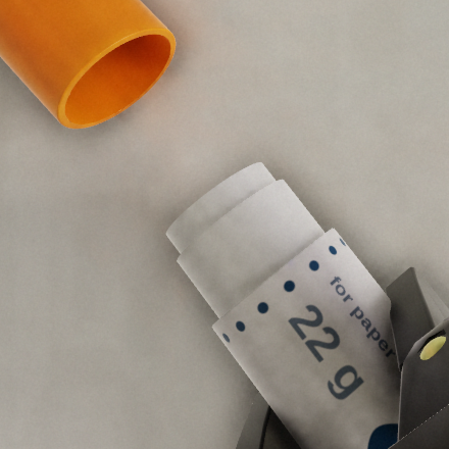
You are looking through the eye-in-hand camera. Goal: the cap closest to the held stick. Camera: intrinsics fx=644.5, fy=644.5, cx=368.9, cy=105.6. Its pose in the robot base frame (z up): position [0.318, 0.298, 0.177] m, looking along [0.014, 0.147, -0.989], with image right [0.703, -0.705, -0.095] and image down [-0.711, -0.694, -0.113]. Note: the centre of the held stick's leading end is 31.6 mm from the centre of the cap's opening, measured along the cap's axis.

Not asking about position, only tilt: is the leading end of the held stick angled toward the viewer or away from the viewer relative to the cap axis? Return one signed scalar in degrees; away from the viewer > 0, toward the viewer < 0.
-2.4
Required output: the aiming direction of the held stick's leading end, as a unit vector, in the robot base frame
[0.10, 0.99, 0.02]
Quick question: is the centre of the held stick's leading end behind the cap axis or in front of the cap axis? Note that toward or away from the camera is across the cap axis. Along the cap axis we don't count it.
in front
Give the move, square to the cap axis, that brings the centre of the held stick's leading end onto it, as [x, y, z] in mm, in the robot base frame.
[1.2, 0.0, -4.3]
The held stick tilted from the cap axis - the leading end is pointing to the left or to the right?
right
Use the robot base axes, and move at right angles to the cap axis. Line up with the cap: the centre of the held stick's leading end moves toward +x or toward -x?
+x
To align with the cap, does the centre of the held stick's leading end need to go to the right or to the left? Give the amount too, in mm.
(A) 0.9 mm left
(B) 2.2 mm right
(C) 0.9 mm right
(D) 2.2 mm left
B
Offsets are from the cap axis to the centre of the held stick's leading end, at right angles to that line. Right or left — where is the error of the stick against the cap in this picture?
Left
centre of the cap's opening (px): (120,80)
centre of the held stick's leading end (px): (215,198)
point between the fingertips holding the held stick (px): (371,371)
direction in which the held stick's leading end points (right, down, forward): [-0.63, -0.77, 0.13]
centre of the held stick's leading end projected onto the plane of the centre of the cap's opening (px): (105,81)
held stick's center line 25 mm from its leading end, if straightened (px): (309,298)
